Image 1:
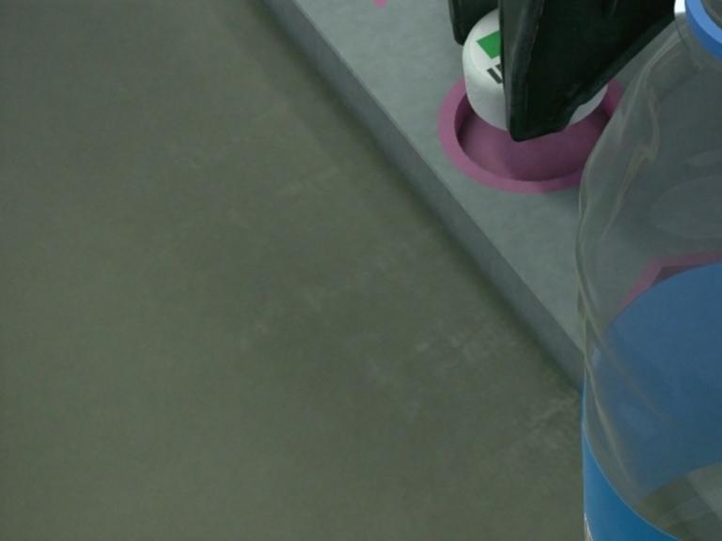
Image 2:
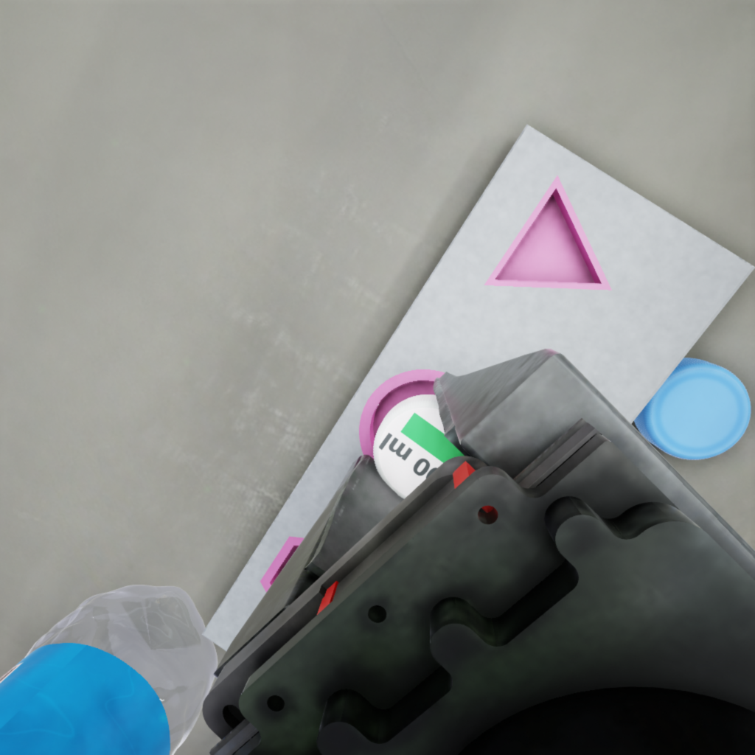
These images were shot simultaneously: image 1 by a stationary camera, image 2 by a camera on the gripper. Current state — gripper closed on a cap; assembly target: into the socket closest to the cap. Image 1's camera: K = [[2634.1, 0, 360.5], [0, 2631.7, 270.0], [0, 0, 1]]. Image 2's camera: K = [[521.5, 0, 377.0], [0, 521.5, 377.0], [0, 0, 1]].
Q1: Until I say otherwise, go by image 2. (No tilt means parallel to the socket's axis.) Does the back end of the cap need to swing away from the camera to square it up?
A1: Yes

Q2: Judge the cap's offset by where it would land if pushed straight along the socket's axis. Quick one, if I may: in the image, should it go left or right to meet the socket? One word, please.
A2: left

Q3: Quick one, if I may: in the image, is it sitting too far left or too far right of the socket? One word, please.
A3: right
